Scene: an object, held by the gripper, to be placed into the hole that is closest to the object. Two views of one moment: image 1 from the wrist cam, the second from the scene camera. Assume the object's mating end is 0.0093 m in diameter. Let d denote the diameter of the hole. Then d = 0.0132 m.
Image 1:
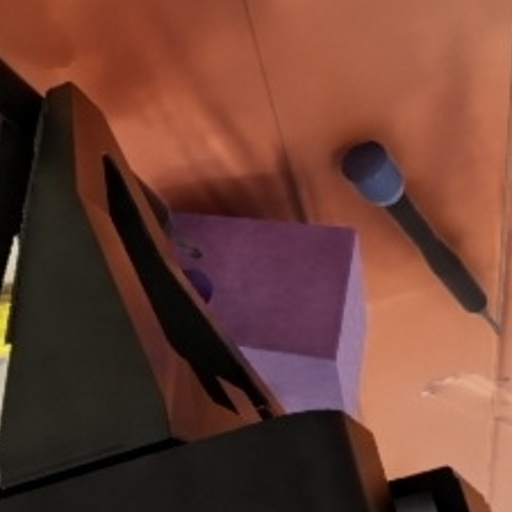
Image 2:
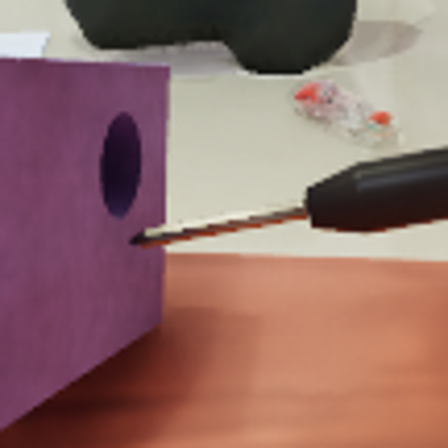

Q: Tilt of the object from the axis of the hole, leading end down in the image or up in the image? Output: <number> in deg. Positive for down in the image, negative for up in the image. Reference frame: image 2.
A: 14
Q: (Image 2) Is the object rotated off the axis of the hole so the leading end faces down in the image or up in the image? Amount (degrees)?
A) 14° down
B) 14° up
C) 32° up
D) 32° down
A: A
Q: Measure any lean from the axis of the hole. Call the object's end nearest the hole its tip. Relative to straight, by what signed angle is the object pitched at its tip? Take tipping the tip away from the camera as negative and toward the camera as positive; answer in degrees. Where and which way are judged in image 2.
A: +7°
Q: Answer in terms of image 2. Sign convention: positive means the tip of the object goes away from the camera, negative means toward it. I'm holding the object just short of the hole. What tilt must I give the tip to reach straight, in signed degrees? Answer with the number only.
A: 7
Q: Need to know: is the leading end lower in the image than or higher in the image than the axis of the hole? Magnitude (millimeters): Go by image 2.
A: 9.4 mm lower
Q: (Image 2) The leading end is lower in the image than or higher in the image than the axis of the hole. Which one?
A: lower
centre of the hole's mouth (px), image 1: (187, 291)
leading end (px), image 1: (201, 258)
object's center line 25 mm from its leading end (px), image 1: (158, 222)
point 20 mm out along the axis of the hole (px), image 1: (168, 249)
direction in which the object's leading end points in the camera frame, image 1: [0.40, 0.43, 0.81]
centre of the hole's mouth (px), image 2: (122, 165)
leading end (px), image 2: (125, 242)
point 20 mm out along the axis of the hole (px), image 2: (282, 173)
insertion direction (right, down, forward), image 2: [-1.00, -0.05, 0.03]
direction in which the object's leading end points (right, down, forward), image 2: [-0.98, 0.18, -0.10]
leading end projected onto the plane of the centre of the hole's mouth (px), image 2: (114, 241)
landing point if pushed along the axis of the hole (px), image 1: (202, 260)
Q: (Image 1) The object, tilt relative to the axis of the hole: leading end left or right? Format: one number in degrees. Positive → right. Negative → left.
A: 14
